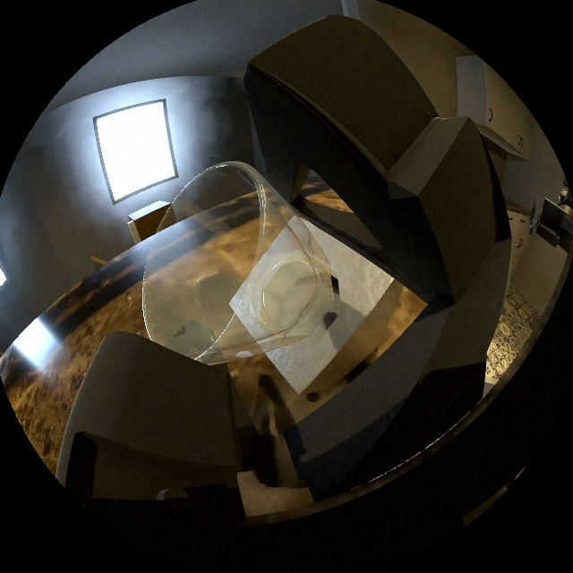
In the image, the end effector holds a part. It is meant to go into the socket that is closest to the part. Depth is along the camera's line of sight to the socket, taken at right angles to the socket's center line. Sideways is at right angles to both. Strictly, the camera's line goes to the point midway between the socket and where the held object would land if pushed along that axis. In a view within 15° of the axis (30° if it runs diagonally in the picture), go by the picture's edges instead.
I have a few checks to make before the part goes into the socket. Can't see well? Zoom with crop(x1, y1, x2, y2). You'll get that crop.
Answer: crop(130, 140, 460, 470)
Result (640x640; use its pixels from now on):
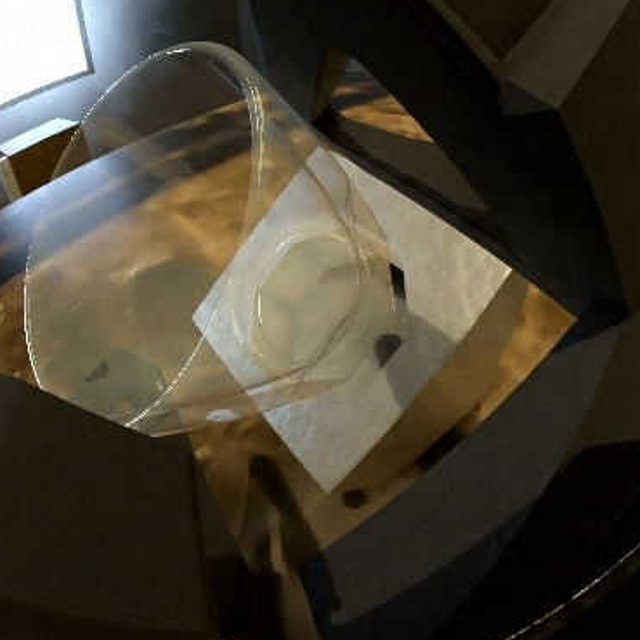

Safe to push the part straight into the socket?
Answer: Not yet. Swing the part's back end 6° up in the image and 7° farther from the camera, pivoting on its leading end. Move the part 3.7 mm down in the image and 5.2 mm farther from the camera. Then slide it straight in.

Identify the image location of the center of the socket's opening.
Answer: (321, 312)

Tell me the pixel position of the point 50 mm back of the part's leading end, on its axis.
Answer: (210, 259)

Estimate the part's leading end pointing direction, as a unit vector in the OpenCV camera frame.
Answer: [0.51, 0.19, 0.84]

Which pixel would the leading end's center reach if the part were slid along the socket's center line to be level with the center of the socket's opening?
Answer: (336, 309)
